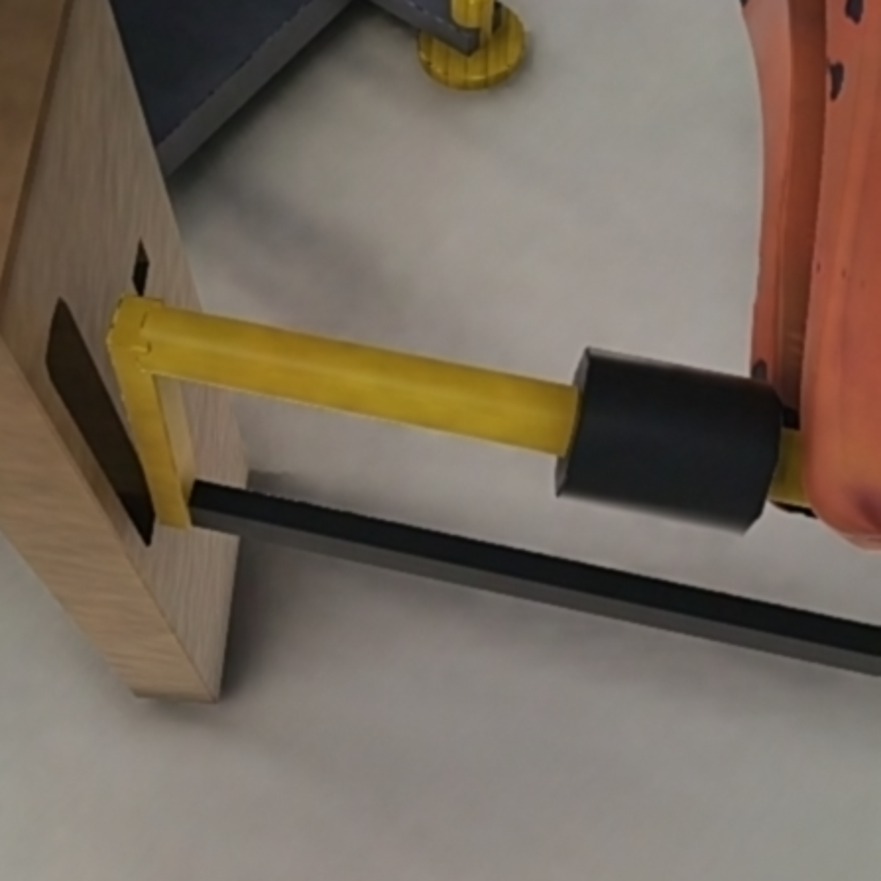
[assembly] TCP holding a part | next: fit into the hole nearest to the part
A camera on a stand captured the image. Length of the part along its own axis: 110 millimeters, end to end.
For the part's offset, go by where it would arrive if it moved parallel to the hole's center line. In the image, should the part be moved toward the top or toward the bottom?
Bottom
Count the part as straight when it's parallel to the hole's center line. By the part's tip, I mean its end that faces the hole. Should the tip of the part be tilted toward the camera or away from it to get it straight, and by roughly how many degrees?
Away from the camera, 2°
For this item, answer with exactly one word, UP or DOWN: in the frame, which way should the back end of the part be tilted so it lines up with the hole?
UP
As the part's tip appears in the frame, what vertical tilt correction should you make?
Tip tilted down
